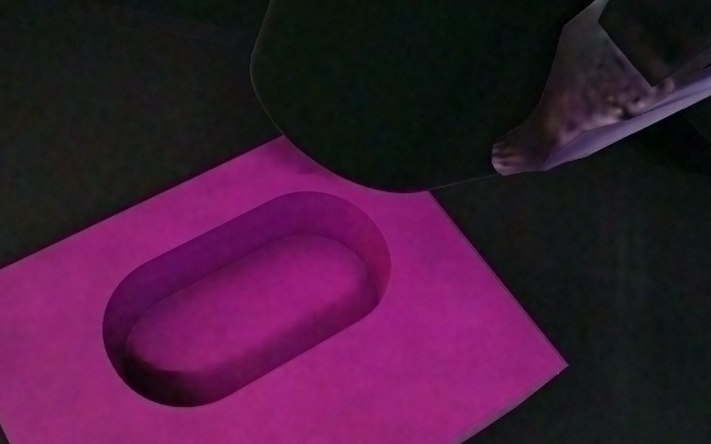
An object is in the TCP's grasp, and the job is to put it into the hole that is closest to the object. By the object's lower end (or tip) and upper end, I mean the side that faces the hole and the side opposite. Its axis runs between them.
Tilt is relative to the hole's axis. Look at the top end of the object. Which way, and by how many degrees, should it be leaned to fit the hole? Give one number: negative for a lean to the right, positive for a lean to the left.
+19°

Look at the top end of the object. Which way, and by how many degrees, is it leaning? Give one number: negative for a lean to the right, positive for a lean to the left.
-19°

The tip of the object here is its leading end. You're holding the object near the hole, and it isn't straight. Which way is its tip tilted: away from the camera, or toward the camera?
toward

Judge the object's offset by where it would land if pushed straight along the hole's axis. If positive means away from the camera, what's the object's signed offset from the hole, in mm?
+18.8 mm

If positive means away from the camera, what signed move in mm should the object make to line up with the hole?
-18.8 mm

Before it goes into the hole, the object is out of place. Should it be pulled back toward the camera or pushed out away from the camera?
Pulled back

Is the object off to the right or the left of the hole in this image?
The right

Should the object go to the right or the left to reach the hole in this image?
The left

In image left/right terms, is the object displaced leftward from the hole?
No
